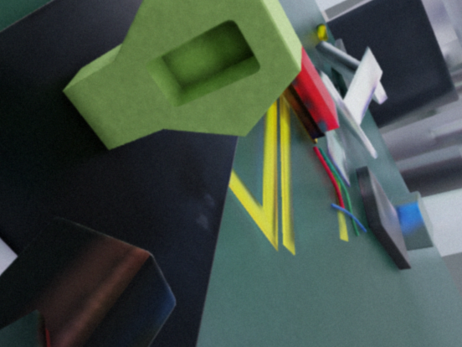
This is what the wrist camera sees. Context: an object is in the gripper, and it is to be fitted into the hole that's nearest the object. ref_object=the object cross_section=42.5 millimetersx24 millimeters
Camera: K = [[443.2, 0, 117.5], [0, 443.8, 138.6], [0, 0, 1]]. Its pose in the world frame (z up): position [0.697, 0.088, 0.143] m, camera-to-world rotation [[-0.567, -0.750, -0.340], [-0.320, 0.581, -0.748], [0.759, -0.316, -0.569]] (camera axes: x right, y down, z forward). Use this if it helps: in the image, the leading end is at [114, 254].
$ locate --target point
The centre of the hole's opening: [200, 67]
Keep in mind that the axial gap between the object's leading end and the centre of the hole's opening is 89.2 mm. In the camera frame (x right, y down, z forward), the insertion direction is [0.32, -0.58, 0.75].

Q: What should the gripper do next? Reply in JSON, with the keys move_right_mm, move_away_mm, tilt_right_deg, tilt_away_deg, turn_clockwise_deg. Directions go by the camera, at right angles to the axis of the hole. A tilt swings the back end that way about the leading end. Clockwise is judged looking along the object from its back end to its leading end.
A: {"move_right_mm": 3.2, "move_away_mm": -21.2, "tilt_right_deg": 15, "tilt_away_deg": -15, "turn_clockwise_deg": -16}
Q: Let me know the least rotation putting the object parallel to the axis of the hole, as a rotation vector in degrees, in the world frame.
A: [21, 0, 2]
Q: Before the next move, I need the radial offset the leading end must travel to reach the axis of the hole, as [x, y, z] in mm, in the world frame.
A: [11.1, 0.0, 18.4]
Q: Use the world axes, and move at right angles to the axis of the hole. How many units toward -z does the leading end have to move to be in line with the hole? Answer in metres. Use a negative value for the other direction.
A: -0.0184
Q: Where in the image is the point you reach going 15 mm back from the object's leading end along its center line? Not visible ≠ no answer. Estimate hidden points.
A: [83, 293]
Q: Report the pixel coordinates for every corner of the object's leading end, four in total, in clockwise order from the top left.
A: [55, 212], [153, 250], [180, 301], [85, 257]
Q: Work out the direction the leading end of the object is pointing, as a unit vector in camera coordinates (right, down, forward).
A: [0.60, -0.63, 0.50]
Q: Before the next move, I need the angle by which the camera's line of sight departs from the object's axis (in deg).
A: 71
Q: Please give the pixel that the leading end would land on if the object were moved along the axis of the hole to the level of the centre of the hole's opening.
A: [177, 102]
